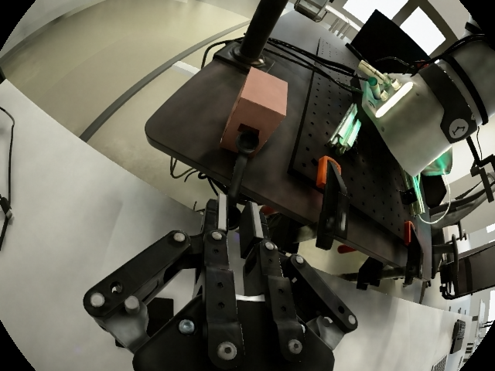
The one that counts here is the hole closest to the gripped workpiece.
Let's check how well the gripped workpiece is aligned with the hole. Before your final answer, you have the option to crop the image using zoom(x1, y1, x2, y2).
zoom(200, 100, 300, 200)
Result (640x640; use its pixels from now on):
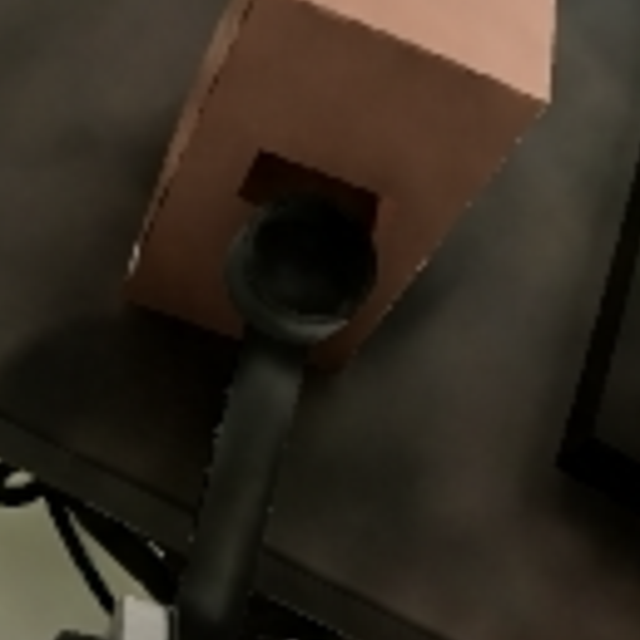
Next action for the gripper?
Swing the gripped workpiece's rear end 15° toward the viewer, pivoting on its leading end. Roll it 2° anticlockwise, as seen from its rear end. Then guide it straight in.
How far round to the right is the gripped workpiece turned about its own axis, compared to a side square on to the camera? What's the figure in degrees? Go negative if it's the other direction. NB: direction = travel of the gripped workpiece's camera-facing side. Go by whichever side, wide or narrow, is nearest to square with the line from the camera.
+14
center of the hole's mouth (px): (316, 199)
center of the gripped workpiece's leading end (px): (315, 206)
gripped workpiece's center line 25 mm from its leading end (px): (275, 375)
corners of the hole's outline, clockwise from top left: (259, 148), (401, 203), (370, 247), (234, 196)
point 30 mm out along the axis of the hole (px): (275, 376)
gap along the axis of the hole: 1.5 mm
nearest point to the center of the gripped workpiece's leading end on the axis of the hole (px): (315, 207)
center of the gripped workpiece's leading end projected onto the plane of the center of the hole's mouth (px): (317, 199)
